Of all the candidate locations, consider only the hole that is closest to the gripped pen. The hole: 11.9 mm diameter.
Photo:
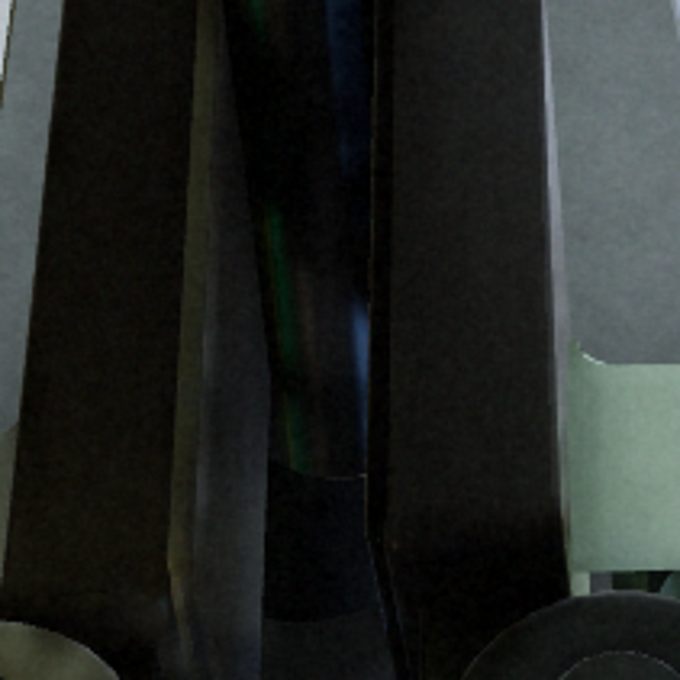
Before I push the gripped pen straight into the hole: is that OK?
No. Swing the gripped pen's tail end 7° right, pivoting on its leading end. Shift the gripped pen 2.2 mm left and 4.7 mm closer to the camera. Then guide it straight in.
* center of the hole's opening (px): (294, 531)
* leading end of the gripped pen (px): (348, 423)
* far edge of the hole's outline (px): (301, 447)
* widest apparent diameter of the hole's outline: 255 px
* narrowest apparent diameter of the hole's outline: 173 px
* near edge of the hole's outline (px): (288, 621)
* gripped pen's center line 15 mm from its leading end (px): (323, 166)
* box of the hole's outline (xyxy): [166, 447, 421, 621]
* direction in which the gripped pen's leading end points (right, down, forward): [0.05, 0.86, 0.51]
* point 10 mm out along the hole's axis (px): (305, 364)
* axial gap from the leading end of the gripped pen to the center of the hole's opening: 2.7 mm
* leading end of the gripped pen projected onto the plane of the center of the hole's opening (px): (345, 467)
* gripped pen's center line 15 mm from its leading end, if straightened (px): (367, 167)
